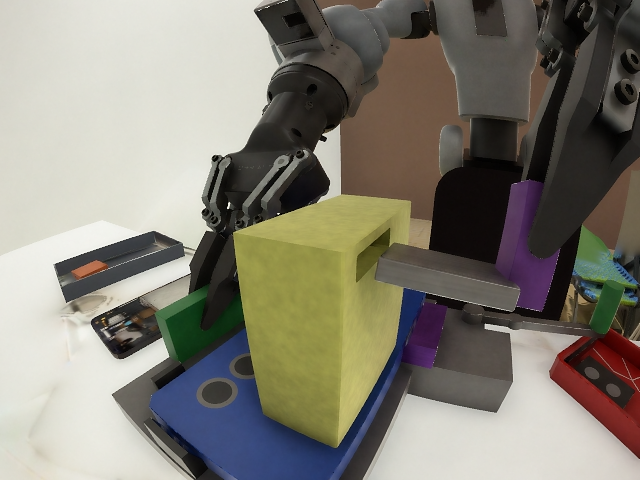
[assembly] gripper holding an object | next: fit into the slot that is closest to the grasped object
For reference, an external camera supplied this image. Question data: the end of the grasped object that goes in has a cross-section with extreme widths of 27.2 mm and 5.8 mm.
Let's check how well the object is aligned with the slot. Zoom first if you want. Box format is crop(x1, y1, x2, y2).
crop(230, 110, 600, 480)
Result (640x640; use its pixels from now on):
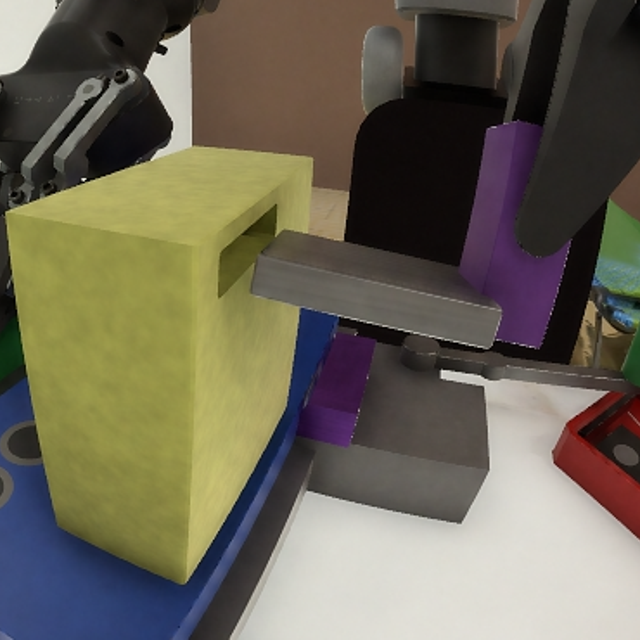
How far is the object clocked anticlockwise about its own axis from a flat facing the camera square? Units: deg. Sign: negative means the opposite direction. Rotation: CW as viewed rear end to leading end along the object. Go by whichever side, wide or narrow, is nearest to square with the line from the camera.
12
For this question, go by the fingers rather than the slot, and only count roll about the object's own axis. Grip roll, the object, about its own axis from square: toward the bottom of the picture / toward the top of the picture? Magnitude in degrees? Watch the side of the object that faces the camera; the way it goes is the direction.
1 deg down
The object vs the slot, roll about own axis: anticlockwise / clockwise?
Clockwise
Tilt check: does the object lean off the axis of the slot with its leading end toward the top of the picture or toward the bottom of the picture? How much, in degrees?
3 deg up
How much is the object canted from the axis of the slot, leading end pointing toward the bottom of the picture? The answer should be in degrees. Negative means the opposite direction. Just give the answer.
-3
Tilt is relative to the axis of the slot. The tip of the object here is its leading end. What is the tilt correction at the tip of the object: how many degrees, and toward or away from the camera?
8° away from the camera
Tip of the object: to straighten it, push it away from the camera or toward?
Away
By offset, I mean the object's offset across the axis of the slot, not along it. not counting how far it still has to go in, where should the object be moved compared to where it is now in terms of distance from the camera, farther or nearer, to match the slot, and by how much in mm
farther, 2.1 mm
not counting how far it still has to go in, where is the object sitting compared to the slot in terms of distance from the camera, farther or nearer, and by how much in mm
nearer, 2.1 mm
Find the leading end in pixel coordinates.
(267, 256)
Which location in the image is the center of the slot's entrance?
(252, 244)
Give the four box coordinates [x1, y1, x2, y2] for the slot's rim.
[217, 202, 277, 301]
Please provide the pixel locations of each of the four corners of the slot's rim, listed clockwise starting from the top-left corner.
(219, 252), (277, 202), (275, 239), (217, 301)
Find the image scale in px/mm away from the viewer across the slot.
1.8
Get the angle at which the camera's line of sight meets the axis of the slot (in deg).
73
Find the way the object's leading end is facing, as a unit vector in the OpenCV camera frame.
[-0.92, -0.21, 0.34]
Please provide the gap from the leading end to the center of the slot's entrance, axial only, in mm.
3.4
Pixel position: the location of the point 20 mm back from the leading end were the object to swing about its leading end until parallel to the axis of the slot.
(394, 278)
